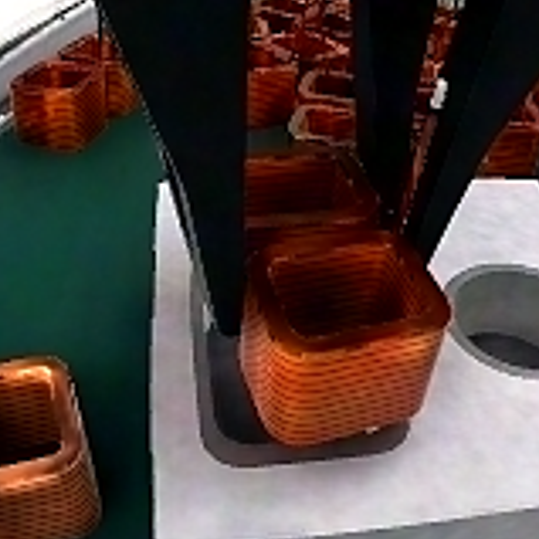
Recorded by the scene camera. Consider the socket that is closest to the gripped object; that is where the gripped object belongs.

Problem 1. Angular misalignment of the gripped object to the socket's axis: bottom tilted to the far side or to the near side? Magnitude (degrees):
3.2° to the far side
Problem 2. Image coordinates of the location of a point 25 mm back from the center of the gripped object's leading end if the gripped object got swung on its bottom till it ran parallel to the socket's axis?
[314, 213]
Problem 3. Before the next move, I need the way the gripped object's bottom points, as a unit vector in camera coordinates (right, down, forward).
[-0.20, 0.69, 0.70]
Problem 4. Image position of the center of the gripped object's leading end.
[305, 324]
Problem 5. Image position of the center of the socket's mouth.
[286, 329]
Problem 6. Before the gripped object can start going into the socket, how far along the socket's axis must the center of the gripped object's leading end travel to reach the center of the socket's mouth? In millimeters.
4.4 mm
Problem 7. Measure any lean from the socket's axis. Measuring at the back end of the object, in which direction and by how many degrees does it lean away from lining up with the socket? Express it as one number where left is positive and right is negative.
-1.5°
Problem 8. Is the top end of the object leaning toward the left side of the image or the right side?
Right side
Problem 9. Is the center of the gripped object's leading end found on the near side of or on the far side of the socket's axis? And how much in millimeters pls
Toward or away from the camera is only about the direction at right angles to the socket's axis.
2.9 mm to the near side
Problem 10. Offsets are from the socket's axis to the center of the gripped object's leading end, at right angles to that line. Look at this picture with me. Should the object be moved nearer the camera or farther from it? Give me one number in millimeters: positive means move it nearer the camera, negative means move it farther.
-2.9 mm
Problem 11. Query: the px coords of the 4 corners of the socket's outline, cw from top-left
[201, 248], [343, 243], [397, 432], [212, 447]
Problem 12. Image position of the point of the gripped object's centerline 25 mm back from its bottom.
[317, 218]
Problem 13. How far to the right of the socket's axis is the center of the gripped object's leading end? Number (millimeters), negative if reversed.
3.6
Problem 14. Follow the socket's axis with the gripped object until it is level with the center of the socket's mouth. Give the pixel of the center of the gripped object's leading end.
[304, 341]
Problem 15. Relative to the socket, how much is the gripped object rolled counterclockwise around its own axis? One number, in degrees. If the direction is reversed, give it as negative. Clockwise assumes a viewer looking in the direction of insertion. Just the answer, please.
11.3
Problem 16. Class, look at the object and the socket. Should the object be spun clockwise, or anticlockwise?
clockwise
